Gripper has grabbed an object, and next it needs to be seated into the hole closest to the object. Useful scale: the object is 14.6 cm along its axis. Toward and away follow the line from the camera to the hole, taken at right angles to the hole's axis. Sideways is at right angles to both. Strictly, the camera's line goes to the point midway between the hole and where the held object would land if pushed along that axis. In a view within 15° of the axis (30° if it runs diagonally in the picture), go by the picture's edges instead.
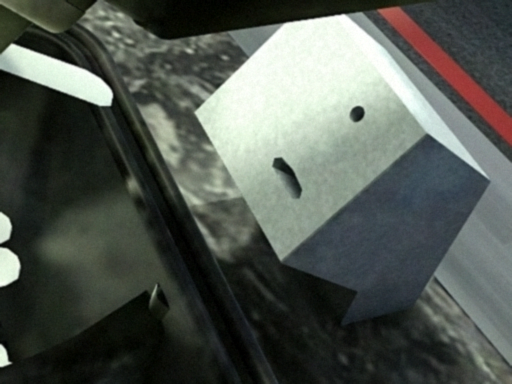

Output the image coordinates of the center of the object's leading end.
(109, 92)
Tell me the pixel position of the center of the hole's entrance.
(287, 176)
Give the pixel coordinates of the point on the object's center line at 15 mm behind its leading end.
(55, 73)
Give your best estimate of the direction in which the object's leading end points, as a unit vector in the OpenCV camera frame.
[0.67, 0.19, 0.72]
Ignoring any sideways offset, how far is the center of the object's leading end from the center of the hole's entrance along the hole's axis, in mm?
66 mm
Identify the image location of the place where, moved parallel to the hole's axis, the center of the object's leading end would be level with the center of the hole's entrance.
(269, 173)
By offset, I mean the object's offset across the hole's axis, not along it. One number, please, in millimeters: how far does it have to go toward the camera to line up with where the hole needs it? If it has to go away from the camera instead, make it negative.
+7 mm
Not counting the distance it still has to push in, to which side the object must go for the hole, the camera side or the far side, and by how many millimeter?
To the camera side, 7 mm.
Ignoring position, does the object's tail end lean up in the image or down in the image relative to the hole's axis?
Down
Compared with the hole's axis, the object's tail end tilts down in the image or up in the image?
Down
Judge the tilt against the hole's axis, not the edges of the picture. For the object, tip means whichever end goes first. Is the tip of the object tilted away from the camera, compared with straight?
No
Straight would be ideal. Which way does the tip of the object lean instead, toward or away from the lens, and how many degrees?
Toward the lens, 4°
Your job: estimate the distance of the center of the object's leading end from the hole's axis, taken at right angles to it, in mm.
7
